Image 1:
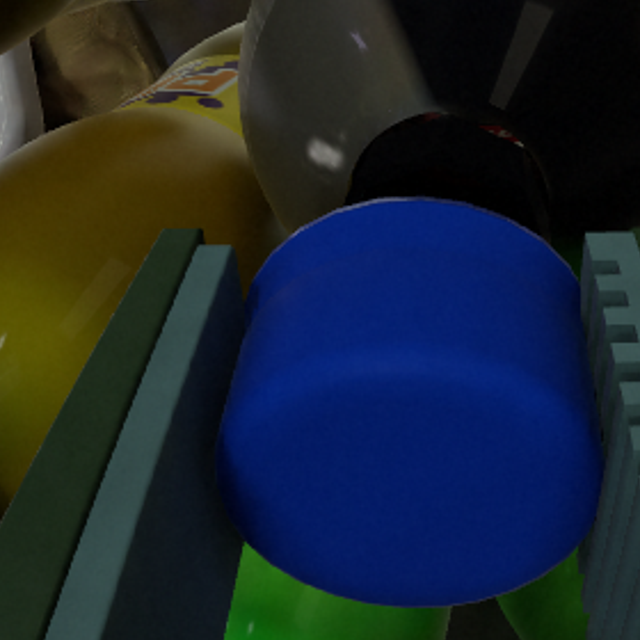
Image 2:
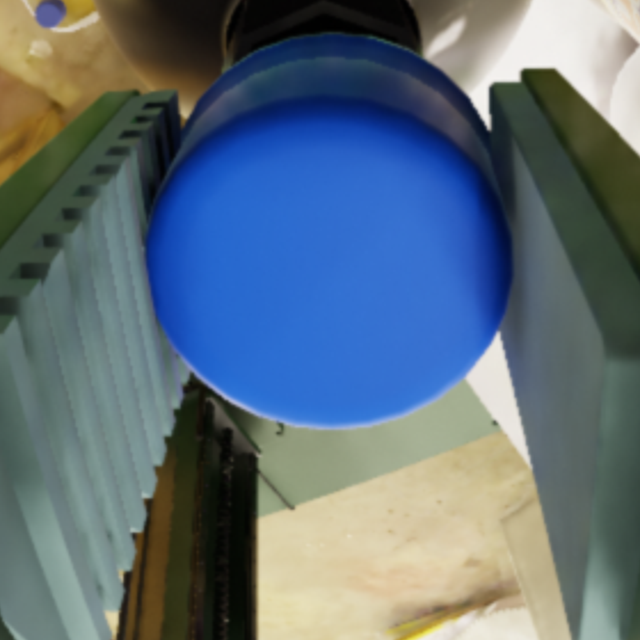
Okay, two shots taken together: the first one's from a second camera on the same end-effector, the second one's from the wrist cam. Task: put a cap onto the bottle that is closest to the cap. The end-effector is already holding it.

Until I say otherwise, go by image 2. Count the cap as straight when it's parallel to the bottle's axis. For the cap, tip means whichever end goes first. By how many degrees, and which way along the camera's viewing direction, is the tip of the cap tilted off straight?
10° away from the camera

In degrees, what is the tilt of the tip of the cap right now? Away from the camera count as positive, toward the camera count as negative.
+10°

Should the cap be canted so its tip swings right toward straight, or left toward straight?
Left

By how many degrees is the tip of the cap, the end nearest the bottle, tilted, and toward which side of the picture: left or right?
4° to the right

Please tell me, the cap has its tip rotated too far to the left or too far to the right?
Too far to the right.
